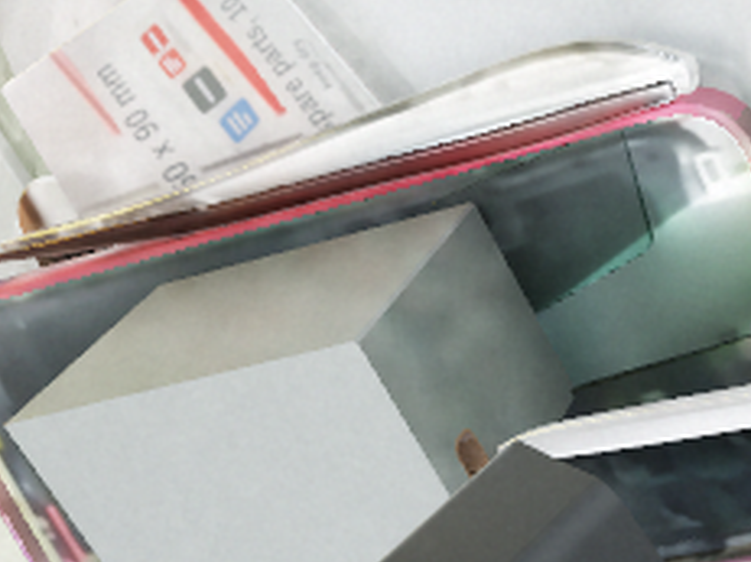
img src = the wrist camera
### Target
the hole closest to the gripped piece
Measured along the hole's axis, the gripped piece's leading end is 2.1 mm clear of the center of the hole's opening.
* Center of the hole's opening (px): [473, 458]
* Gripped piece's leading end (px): [498, 451]
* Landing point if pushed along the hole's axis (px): [485, 453]
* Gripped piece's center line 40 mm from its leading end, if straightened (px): [749, 399]

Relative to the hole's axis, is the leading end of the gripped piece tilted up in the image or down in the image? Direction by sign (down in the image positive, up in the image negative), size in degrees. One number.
-1

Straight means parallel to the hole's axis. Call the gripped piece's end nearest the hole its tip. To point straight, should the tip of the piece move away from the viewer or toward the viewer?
toward

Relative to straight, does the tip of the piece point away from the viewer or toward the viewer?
away

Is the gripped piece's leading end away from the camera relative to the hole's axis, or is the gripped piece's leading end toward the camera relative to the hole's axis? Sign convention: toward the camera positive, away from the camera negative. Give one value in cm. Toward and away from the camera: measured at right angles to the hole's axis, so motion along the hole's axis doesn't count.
-0.3

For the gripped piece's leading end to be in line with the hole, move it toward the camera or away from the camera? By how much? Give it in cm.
Toward, 0.3 cm
